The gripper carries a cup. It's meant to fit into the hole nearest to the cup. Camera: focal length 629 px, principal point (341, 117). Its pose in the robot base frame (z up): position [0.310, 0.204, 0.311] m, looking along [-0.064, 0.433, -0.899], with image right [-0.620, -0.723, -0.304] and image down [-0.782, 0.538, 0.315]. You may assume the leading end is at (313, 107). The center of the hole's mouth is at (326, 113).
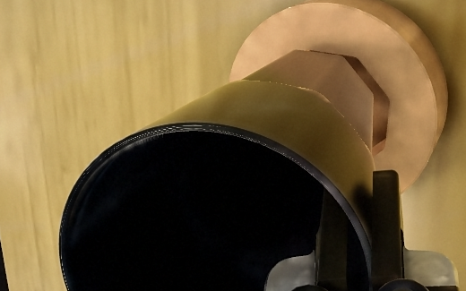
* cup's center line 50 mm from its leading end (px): (287, 151)
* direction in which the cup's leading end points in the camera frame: [0.14, -0.32, 0.94]
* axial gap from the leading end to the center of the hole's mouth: 9 mm
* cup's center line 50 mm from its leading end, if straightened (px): (265, 150)
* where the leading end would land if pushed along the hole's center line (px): (320, 101)
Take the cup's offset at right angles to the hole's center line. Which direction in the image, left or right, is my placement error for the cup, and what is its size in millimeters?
Left, 3 mm
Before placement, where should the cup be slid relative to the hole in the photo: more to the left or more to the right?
It should be slid more to the right.
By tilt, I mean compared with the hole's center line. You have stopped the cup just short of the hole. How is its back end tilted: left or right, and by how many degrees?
Right, 9.5°
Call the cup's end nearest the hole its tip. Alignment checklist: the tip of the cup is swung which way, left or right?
left
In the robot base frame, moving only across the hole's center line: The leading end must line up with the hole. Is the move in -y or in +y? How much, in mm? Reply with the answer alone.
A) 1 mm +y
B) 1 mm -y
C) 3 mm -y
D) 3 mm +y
A
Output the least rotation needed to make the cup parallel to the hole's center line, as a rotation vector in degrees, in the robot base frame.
[-7, 6, 0]
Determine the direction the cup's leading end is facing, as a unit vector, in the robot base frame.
[0.10, 0.13, -0.99]
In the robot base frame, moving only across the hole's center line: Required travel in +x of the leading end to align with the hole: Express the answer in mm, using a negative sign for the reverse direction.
-6
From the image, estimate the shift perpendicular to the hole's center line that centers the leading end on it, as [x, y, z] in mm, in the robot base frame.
[-5.9, 1.3, 0.0]
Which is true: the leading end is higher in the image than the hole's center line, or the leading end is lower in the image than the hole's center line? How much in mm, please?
higher, 5 mm
